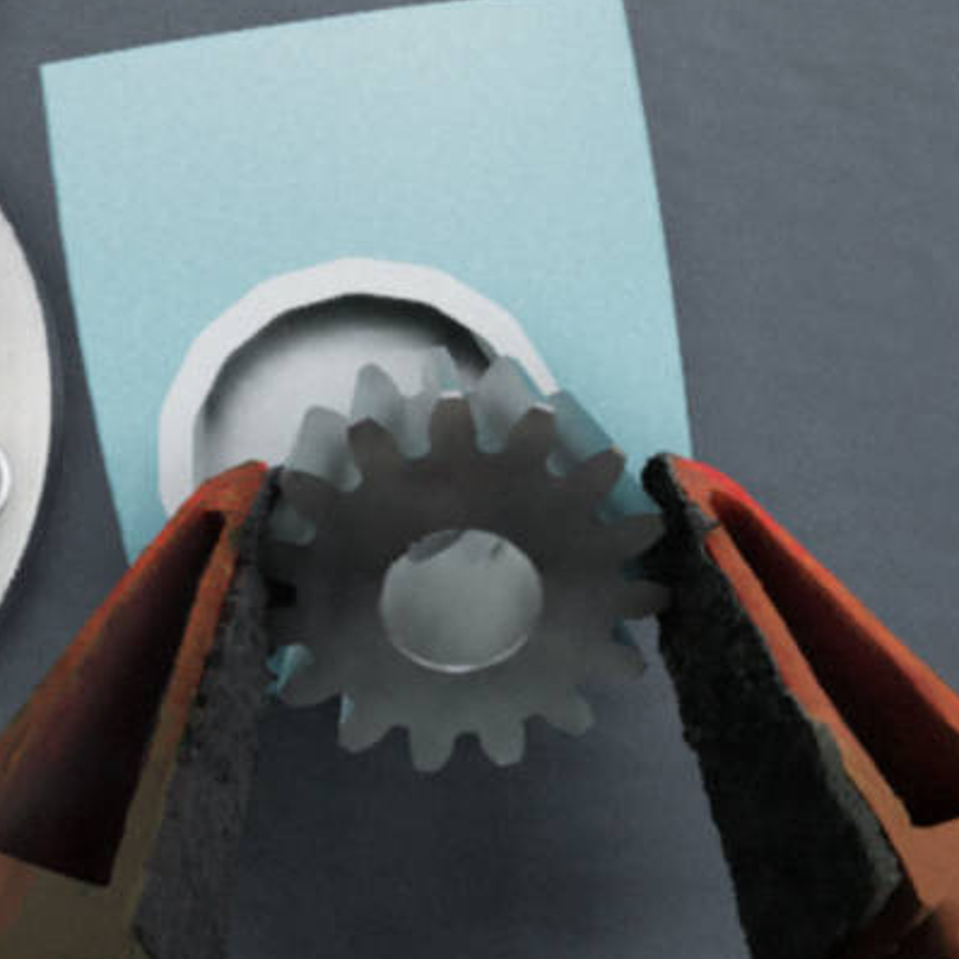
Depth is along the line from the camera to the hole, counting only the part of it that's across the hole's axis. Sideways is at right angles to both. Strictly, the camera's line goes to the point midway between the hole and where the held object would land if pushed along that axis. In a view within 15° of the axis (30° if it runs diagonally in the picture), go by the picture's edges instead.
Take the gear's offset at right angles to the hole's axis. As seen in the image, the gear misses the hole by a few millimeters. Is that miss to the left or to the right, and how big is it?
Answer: To the right, 7.2 mm

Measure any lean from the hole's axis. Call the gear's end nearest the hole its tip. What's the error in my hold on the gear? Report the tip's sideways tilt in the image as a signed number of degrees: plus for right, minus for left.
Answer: 6.1°

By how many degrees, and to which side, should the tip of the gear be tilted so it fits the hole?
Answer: 6.1° to the left

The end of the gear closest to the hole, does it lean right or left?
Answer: It leans right.

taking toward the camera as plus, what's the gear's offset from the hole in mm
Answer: -7.2 mm

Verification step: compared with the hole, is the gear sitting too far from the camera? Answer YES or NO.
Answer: YES

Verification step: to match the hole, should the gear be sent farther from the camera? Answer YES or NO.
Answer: NO
